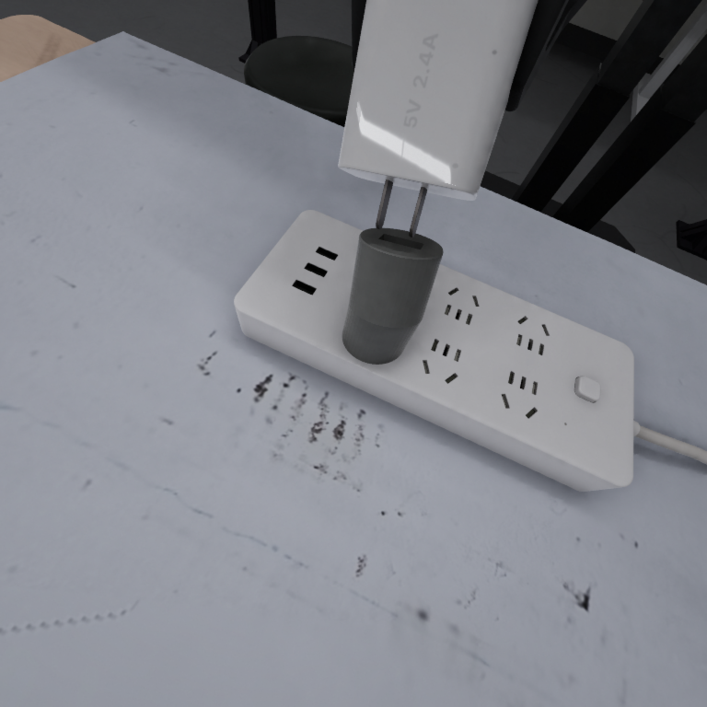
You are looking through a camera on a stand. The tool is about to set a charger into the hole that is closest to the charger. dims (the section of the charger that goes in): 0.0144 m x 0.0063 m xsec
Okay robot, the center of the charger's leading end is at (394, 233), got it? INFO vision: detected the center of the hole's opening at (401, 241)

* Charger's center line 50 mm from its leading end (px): (435, 69)
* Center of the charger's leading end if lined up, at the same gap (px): (403, 232)
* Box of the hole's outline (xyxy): [378, 233, 424, 249]
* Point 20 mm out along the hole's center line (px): (414, 185)
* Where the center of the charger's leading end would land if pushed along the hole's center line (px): (392, 241)

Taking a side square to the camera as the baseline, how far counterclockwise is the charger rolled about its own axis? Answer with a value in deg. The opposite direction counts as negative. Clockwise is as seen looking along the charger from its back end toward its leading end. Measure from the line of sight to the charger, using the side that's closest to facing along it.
-15
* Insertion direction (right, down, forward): [-0.14, 0.80, 0.59]
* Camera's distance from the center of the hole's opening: 13.7 cm
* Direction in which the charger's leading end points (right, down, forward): [-0.21, 0.90, 0.39]

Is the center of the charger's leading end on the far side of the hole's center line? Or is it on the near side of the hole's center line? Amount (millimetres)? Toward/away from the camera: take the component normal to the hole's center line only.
Near side, 2.6 mm

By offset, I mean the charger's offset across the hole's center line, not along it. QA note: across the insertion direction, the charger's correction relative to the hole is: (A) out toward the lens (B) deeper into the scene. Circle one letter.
B

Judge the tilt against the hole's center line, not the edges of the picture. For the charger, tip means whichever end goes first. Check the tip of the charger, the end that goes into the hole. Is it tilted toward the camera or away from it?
Toward the camera

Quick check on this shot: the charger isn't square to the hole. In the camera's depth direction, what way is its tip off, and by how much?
Toward the camera, 13°

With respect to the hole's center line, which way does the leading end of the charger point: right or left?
Left

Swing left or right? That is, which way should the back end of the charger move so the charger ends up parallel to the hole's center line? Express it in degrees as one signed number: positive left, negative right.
2

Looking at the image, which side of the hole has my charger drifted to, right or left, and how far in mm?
Left, 3.3 mm

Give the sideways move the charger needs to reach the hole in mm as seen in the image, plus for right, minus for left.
+3.3 mm
